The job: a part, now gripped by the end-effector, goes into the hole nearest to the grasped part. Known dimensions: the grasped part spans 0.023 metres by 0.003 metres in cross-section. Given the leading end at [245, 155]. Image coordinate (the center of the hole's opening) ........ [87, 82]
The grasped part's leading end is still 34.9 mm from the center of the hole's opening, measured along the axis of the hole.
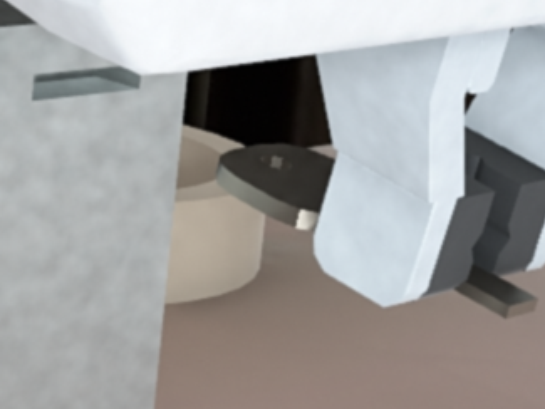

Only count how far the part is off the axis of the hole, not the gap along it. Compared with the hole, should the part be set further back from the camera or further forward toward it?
Further forward
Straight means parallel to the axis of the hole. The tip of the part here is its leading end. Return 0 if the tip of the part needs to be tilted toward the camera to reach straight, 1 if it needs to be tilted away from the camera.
1
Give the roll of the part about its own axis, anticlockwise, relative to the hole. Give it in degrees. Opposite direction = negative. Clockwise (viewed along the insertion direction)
1
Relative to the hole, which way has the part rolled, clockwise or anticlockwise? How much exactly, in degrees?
anticlockwise, 1°
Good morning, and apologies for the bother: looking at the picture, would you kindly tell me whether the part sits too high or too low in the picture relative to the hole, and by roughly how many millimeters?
Too low, by 3.9 mm
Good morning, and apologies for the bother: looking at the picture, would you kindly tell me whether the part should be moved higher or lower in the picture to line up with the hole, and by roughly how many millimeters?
Higher, by 3.9 mm
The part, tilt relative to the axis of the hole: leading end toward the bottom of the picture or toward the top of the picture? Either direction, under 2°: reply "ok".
up
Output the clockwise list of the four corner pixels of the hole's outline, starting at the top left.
[34, 74], [141, 63], [139, 89], [31, 101]
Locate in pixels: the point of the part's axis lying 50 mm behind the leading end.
[500, 296]
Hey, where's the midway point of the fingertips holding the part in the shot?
[424, 277]
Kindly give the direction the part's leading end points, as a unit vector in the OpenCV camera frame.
[-0.71, -0.37, 0.60]
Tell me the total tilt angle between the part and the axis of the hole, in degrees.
11°
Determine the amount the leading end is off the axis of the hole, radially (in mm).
4.3 mm
